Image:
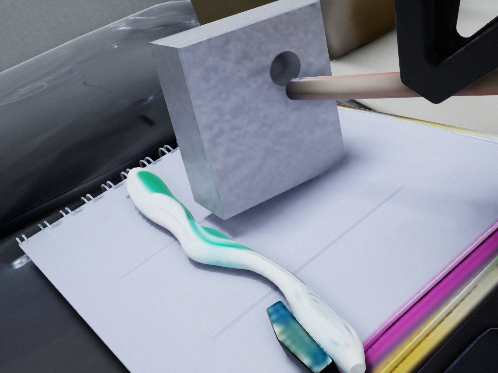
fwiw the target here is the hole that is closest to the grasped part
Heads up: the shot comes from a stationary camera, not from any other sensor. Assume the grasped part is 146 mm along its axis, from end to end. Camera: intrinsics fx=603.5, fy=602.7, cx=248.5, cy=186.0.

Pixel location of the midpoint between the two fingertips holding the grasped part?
x=428, y=84
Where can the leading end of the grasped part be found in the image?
x=293, y=89
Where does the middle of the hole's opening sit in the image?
x=285, y=68
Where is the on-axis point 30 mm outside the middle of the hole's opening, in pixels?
x=331, y=77
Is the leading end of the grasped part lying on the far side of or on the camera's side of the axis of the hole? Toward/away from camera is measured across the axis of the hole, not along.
Far side
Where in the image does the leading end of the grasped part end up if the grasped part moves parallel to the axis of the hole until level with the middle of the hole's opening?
x=289, y=88
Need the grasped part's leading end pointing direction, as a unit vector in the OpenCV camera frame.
[-0.67, -0.09, 0.74]
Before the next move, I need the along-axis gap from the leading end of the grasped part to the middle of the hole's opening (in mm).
3.1
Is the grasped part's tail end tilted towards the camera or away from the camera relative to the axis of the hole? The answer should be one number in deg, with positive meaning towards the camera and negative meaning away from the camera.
-9.8
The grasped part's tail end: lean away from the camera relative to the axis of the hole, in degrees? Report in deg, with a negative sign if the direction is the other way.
9.8
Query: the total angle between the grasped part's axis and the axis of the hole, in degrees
14.3
